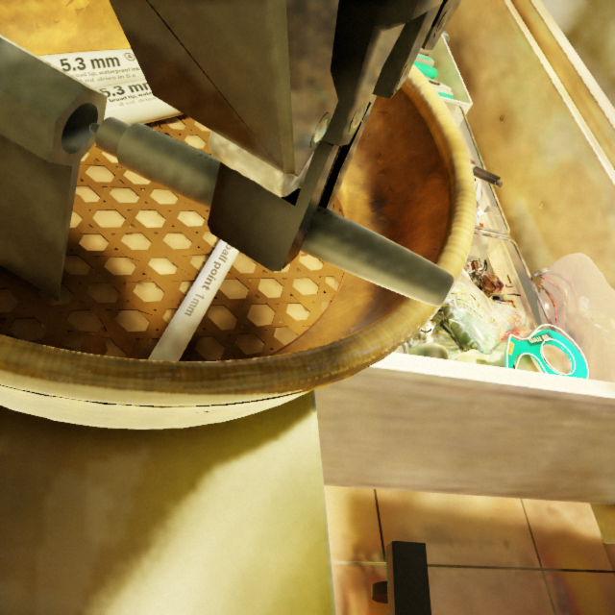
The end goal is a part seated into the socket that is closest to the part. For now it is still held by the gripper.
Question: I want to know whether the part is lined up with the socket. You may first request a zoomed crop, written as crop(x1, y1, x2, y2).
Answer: crop(40, 10, 280, 250)
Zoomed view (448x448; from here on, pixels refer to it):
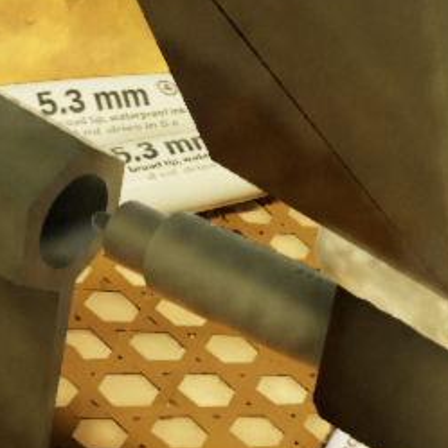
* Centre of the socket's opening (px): [74, 221]

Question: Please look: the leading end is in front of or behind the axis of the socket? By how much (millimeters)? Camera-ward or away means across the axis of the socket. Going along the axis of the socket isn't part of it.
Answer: In front, 2 mm
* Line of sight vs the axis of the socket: 62°
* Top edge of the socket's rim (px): [99, 174]
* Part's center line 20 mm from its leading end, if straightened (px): [218, 288]
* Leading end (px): [94, 217]
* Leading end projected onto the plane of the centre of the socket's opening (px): [75, 207]

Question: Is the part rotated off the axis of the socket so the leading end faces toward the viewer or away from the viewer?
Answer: Away

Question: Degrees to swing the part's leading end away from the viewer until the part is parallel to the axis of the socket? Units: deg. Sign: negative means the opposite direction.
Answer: -9
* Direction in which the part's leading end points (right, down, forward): [-0.87, -0.44, 0.22]
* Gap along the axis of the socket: 3 mm
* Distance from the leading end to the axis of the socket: 2 mm
